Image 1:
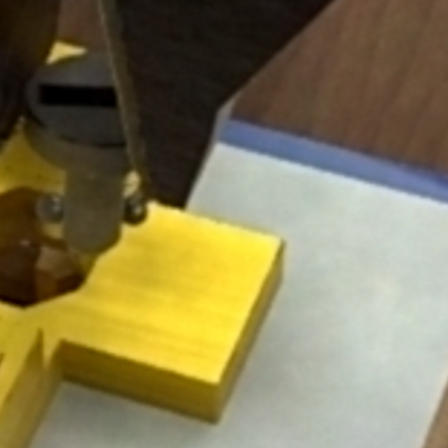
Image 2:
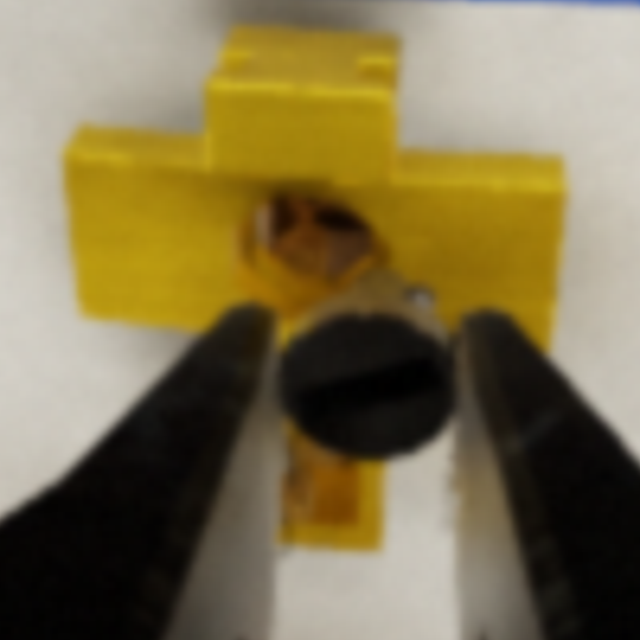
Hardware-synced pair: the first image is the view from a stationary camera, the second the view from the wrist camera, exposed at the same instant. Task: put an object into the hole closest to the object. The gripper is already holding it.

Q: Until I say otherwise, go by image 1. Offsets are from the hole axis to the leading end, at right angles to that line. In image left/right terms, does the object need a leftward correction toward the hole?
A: Yes

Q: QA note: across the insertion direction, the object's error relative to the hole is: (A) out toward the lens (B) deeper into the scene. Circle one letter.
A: A

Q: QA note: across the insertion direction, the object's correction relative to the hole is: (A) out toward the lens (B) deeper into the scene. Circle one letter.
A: B

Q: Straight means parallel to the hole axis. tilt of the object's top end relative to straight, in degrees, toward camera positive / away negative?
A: -8°

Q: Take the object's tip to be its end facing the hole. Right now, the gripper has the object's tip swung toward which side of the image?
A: Left
